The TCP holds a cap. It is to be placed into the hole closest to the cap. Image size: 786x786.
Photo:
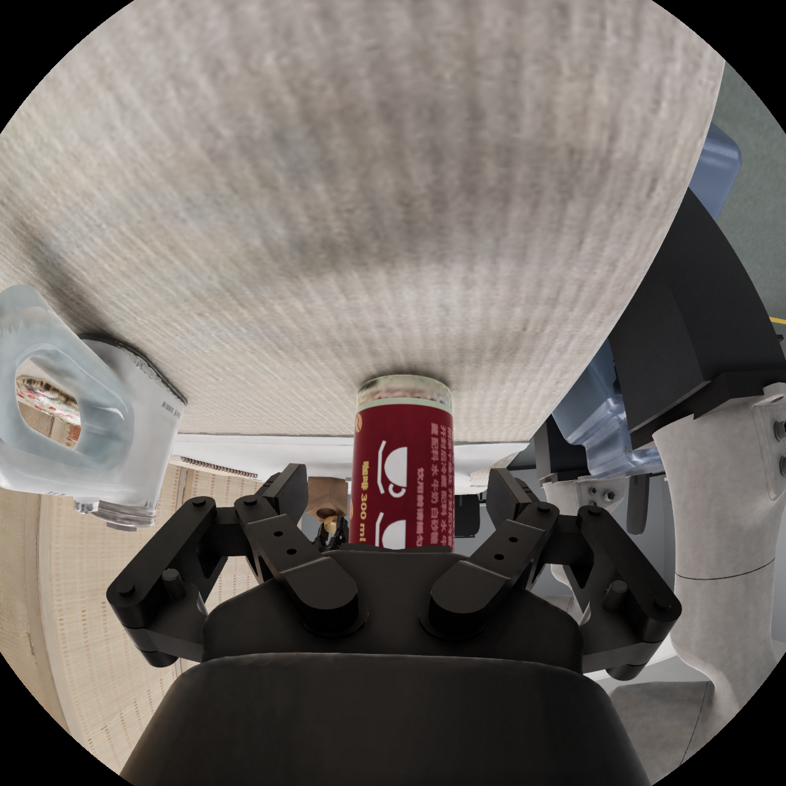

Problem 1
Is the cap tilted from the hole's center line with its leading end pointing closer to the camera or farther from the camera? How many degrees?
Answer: Farther, 3°
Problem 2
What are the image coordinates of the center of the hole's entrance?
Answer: (326, 513)
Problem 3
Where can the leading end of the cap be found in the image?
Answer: (334, 521)
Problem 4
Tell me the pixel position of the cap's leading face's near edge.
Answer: (334, 515)
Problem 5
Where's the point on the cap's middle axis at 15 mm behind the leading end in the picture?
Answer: (333, 527)
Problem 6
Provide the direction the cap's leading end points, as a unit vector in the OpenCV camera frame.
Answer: [-0.12, -0.52, 0.84]
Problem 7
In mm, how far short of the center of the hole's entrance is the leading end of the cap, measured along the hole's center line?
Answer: Can't tell exactly at this size: roughly 0 to 37 mm. A closer look would settle it.
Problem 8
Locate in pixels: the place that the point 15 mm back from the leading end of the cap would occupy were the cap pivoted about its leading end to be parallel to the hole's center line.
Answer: (334, 527)
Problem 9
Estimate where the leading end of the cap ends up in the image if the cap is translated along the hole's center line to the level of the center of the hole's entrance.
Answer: (333, 519)
